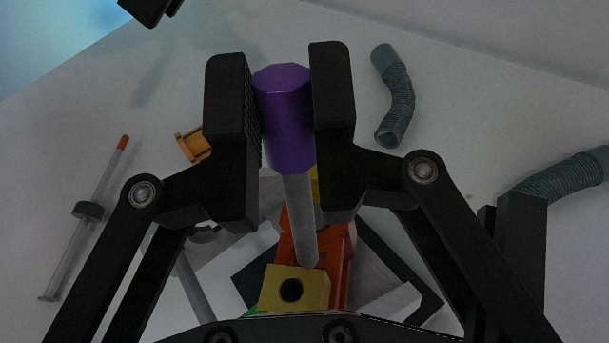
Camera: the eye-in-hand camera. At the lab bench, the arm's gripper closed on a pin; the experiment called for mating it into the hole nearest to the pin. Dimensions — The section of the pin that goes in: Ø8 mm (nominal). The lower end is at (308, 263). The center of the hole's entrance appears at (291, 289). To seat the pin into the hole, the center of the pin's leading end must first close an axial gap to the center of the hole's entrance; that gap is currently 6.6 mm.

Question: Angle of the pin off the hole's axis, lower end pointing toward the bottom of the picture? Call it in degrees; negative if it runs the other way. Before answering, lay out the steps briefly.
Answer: Lower end at (308, 263)
50 mm back along its center line: (293, 164)
If it were straight, that would be at (269, 194)
The difference has a component of 29.5 px toward the top of the picture
At about 3.16 px/mm, that's 29.5 / 3.16 = 9.3 mm
Its top leans asin(9.3 / 50) = 11° that way, so its lower end points toward the bottom of the picture
Answer: 11
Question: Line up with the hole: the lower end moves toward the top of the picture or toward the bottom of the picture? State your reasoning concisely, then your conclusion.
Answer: Lower end at (308, 263), hole at (291, 289)
Gap along the axis ≈ 6.6 mm
Pushed straight in, it lands at (312, 269)
Its miss has a component of 18.6 px toward the top of the picture
Scale that way ≈ 2.61 px/mm
Offset = 18.6 / 2.61 = 7.1 mm
Answer: down
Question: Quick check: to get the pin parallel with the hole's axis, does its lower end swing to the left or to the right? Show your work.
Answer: Lower end at (308, 263)
50 mm back along its center line: (293, 164)
If it were straight, that would be at (269, 194)
The difference has a component of 21.9 px to the right
At about 3.72 px/mm, that's 21.9 / 3.72 = 5.9 mm
Its top leans asin(5.9 / 50) = 7° that way, so its lower end points to the left
Answer: right
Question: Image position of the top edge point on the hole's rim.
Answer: (291, 278)
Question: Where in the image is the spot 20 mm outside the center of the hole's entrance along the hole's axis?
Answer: (276, 272)
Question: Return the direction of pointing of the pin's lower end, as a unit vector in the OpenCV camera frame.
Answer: [0.09, 0.72, 0.68]
